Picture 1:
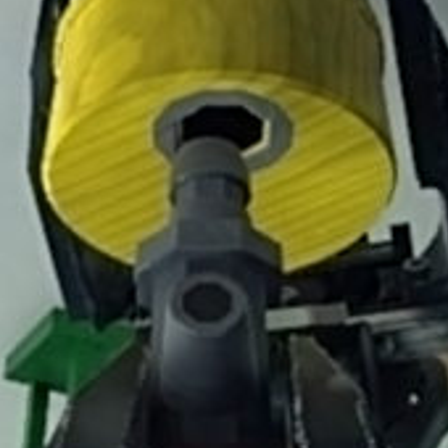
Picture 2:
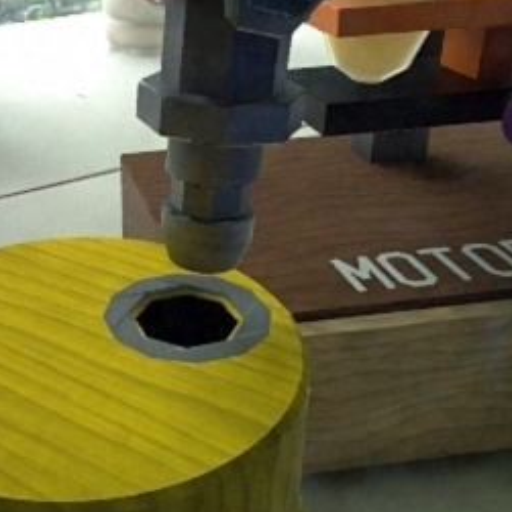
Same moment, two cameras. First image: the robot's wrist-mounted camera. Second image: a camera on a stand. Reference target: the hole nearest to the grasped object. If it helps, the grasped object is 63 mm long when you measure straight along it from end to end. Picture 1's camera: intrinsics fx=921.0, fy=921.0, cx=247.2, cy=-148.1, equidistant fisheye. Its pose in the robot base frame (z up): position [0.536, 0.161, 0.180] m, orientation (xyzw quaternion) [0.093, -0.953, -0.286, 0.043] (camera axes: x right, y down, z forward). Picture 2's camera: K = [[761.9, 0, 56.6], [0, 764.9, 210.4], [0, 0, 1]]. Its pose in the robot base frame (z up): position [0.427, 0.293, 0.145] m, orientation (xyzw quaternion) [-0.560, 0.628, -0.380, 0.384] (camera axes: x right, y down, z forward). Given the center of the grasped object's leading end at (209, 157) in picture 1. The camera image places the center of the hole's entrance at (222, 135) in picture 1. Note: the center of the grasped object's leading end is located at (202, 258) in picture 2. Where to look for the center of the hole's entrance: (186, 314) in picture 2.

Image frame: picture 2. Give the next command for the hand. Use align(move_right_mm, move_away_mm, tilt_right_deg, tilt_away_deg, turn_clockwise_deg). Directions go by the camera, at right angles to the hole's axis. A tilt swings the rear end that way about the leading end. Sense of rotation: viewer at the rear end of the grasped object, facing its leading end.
align(-2.0, -3.1, -4, -2, 0)
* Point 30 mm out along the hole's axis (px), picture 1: (225, 303)
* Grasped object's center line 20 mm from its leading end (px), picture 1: (209, 266)
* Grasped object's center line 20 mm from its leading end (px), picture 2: (218, 115)
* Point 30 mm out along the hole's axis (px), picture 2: (190, 99)
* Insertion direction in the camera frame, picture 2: [0.06, 0.91, 0.42]
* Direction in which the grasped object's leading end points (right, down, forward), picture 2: [-0.02, 0.92, 0.39]
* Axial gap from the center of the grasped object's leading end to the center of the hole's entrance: 7 mm
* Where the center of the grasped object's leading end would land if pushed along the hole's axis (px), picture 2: (201, 302)
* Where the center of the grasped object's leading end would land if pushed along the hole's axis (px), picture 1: (209, 122)
